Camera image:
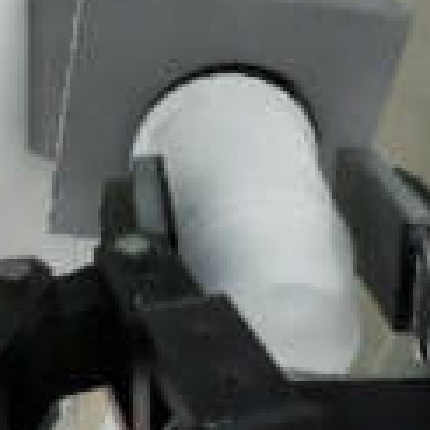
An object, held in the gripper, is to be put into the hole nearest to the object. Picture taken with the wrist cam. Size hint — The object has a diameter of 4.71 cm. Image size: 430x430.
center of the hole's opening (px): (228, 147)
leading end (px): (223, 158)
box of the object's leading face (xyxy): [132, 74, 313, 236]
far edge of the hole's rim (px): (248, 220)
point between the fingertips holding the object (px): (246, 188)
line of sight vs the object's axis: 29°
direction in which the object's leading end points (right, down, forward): [-0.04, -0.36, 0.93]
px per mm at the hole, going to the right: 3.9
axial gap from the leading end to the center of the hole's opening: 0.26 cm
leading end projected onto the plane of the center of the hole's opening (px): (221, 153)
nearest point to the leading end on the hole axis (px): (229, 152)
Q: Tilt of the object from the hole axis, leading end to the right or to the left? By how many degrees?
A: 1° left
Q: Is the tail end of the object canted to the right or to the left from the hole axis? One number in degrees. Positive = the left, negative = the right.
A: -1
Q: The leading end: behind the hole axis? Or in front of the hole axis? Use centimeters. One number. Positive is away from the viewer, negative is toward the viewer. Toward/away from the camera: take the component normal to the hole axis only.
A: 0.12
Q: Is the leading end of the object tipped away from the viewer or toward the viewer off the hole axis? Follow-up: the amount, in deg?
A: 4° away
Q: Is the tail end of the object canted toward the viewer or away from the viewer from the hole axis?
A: toward
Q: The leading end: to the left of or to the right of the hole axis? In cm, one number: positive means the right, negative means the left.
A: -0.20
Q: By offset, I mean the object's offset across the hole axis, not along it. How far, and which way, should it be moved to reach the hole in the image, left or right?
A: 2.0 mm right
